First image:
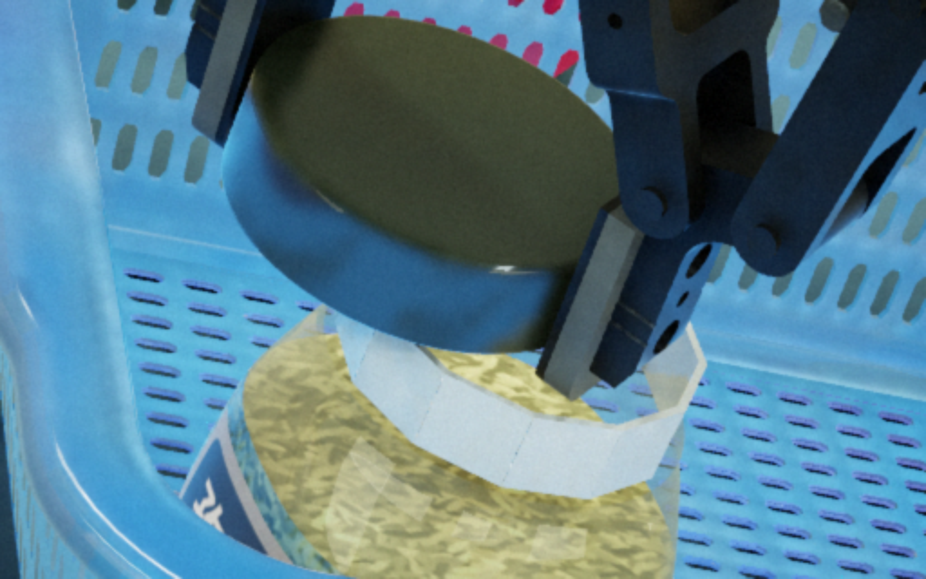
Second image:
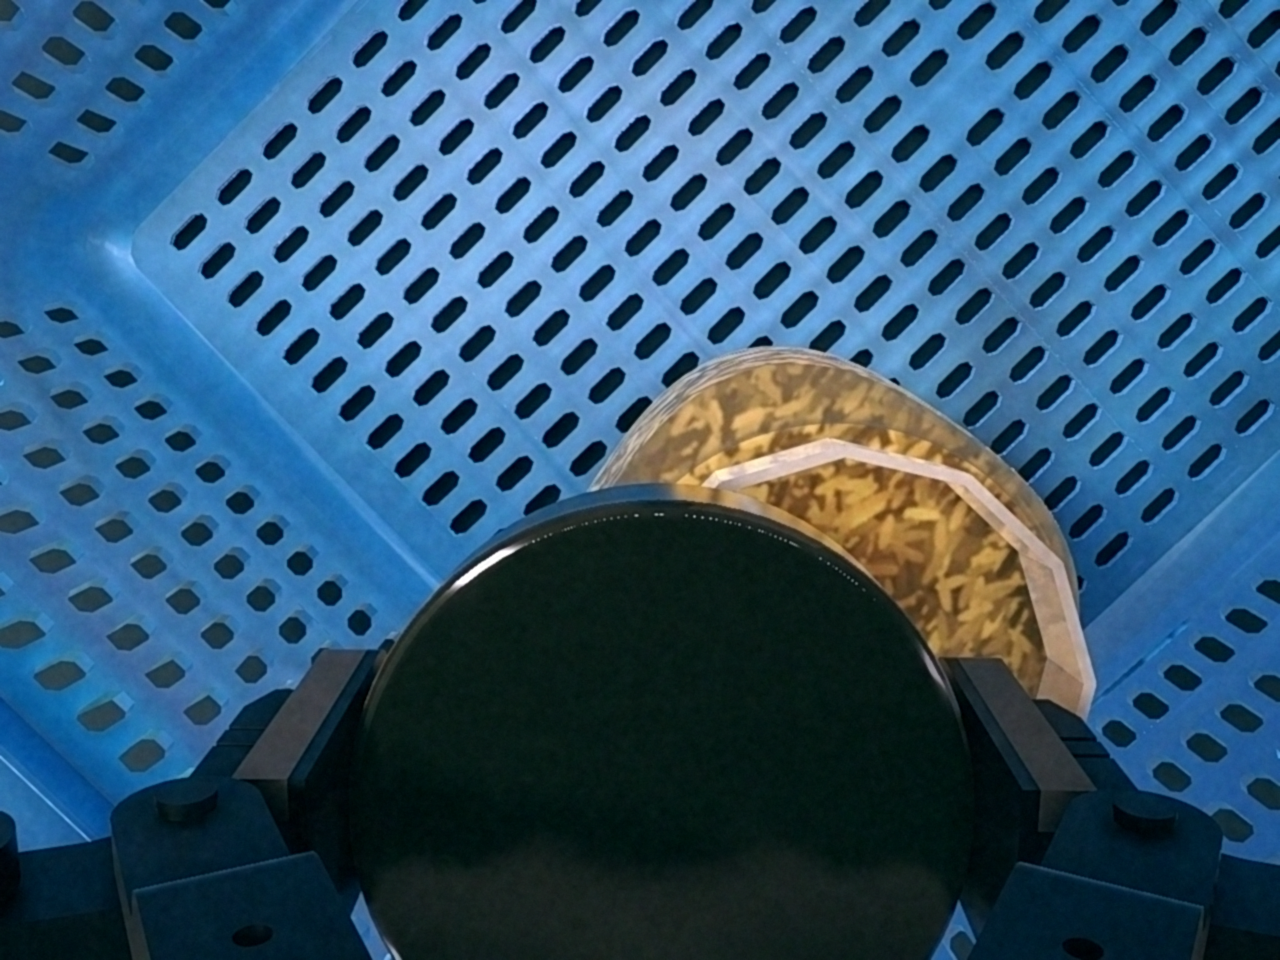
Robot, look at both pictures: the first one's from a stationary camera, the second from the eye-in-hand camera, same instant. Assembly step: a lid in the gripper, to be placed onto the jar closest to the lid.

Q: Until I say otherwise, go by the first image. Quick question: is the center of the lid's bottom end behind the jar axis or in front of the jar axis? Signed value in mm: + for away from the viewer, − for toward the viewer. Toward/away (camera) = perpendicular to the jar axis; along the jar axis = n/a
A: 1.3

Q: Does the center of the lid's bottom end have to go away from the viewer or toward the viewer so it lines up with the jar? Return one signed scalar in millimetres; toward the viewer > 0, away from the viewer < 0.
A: 1.3

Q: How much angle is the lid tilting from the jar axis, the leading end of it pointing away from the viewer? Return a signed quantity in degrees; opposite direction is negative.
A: 1

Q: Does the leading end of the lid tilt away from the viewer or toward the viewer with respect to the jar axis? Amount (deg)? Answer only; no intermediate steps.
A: Away, 1°

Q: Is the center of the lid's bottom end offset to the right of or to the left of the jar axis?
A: Left
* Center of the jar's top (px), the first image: [537, 309]
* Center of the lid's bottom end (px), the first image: [413, 223]
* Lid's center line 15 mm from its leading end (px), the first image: [445, 149]
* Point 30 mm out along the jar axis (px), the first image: [607, 159]
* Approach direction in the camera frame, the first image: [-0.35, 0.77, 0.54]
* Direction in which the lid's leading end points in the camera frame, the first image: [-0.34, 0.76, 0.55]
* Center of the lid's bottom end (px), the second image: [659, 759]
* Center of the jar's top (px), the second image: [849, 691]
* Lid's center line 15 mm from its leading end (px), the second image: [660, 805]
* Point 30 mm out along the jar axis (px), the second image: [896, 770]
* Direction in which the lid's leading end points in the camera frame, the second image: [0.01, -0.11, 0.99]
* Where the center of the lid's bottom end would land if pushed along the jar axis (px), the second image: [659, 748]
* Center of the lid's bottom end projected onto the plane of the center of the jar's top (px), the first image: [404, 244]

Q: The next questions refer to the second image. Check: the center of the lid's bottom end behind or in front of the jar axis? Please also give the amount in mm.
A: Behind, 0.6 mm
